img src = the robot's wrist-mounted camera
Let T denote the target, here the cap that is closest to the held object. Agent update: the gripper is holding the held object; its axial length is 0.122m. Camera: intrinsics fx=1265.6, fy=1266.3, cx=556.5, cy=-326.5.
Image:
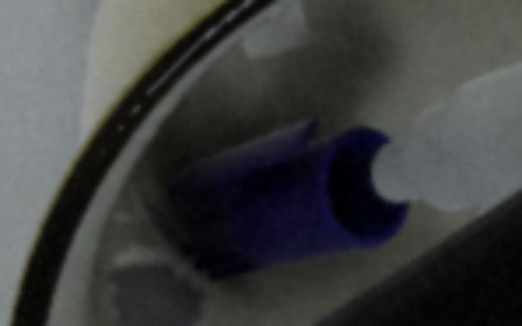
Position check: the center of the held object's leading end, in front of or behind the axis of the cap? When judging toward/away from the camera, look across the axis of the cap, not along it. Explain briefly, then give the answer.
Leading end at x=364, y=181, cap at x=366, y=185
Gap along the axis ≈ 5.5 mm
Pushed straight in, it lands at x=340, y=188
Its miss has a component of 26.4 px toward the viewer
Scale that way ≈ 6.07 px/mm
Offset = 26.4 / 6.07 = 4.3 mm
=> In front
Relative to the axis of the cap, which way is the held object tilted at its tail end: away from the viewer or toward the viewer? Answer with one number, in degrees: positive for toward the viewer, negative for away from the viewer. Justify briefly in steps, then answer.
Leading end at x=364, y=181
30 mm back along its center line: x=499, y=141
If it were straight, that would be at x=515, y=139
The difference has a component of 14.9 px toward the viewer
At about 6.26 px/mm, that's 14.9 / 6.26 = 2.4 mm
Its tail end leans asin(2.4 / 30) = 5° that way, so its leading end points away from the viewer
=> +5
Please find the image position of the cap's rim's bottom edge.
x=376, y=236
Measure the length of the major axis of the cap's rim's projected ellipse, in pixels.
102 px
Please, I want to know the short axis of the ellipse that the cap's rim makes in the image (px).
78 px
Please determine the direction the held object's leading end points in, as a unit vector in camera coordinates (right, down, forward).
[-0.63, 0.42, 0.66]
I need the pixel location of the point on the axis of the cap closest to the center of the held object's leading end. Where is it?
x=391, y=179
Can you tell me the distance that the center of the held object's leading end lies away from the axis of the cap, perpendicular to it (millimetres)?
4.4 mm
